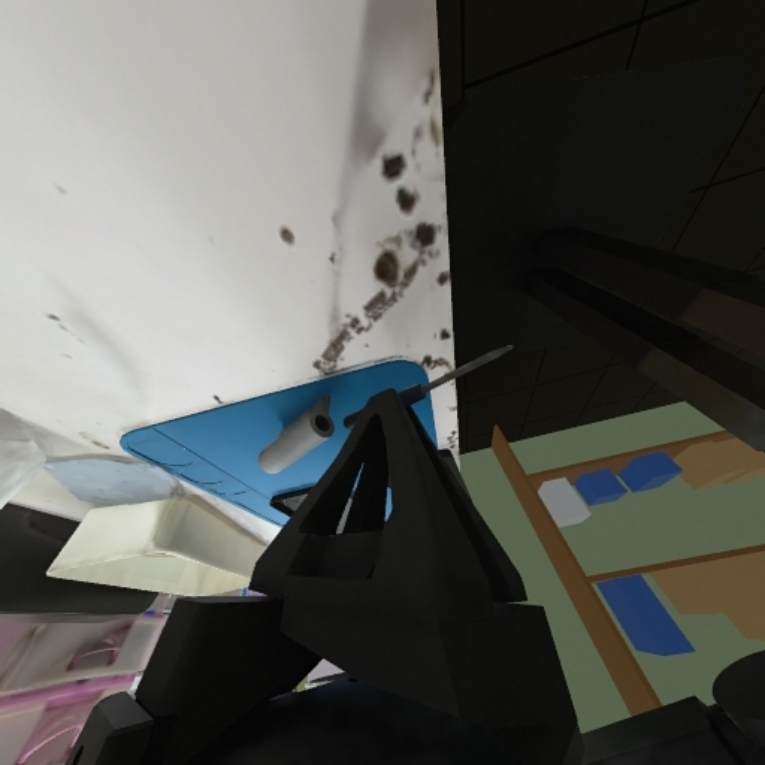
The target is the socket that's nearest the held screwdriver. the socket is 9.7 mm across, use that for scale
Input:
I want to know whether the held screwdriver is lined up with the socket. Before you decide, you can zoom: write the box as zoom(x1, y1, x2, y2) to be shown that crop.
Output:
zoom(260, 370, 410, 520)
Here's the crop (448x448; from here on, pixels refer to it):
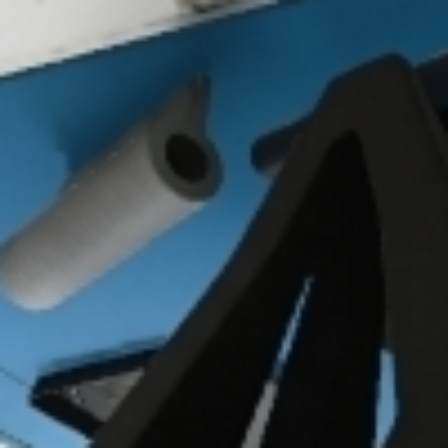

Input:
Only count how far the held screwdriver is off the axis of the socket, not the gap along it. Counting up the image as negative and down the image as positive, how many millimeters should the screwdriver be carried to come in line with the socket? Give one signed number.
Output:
-8.1 mm

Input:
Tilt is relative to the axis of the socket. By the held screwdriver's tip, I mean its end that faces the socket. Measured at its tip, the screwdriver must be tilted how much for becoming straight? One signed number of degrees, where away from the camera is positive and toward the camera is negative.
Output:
-4.8°

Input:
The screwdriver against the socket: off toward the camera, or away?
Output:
away

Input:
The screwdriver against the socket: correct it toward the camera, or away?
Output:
toward the camera

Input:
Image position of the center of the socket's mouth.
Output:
(187, 157)

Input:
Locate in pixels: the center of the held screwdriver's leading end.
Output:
(263, 159)

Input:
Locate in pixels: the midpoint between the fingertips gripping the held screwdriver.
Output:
(385, 83)

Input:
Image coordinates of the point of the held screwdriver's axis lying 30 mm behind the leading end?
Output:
(397, 99)

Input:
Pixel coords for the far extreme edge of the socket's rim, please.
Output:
(202, 148)

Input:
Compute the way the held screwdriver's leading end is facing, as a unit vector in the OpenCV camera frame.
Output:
[-0.79, 0.40, 0.46]

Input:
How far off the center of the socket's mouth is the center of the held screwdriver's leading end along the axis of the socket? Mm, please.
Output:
8.3 mm

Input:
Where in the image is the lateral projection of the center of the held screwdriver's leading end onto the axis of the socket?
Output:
(218, 135)

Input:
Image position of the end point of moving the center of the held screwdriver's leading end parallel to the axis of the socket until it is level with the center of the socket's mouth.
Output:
(232, 181)

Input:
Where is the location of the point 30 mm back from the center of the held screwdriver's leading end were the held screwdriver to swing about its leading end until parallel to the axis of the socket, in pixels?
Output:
(389, 73)
